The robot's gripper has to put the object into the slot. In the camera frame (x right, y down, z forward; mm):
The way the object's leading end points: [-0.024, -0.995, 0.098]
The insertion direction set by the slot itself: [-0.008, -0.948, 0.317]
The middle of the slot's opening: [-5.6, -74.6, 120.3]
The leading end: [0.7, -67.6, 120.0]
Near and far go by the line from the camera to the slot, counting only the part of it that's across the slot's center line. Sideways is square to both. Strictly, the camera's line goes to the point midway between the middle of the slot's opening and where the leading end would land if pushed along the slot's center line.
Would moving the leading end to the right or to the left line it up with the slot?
Left
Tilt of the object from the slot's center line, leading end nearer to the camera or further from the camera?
Nearer
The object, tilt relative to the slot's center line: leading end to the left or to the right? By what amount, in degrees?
1 deg left
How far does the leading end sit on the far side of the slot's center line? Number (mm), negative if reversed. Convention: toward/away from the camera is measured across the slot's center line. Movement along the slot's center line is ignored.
+1.8
